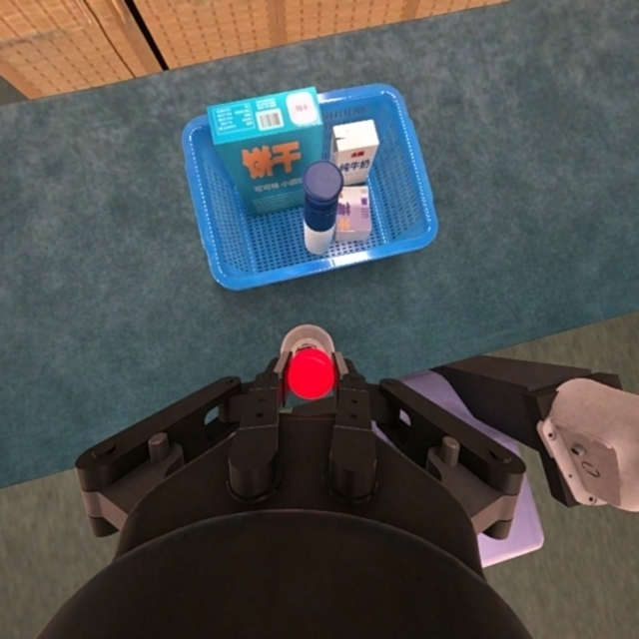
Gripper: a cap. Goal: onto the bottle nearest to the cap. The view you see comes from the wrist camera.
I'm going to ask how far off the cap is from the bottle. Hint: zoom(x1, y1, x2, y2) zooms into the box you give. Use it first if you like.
zoom(260, 310, 360, 410)
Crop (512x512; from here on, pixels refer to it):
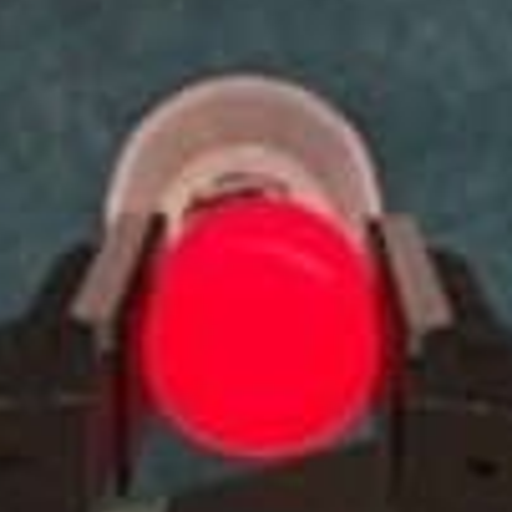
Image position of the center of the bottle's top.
[244, 248]
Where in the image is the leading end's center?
[263, 292]
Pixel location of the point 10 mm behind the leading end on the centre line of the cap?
[262, 328]
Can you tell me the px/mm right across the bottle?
6.0
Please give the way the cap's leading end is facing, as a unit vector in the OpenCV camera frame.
[-0.03, -0.25, 0.97]
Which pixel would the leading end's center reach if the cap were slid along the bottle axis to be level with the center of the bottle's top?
[261, 262]
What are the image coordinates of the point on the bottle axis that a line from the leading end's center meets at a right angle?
[241, 275]
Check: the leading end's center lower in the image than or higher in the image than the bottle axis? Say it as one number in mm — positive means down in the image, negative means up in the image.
+2
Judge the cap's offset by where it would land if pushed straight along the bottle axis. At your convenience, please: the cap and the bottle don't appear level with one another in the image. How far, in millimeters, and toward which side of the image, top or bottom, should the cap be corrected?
Toward the top, 2 mm
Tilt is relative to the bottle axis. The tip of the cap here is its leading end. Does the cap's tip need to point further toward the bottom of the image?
Yes
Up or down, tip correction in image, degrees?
Down 18°
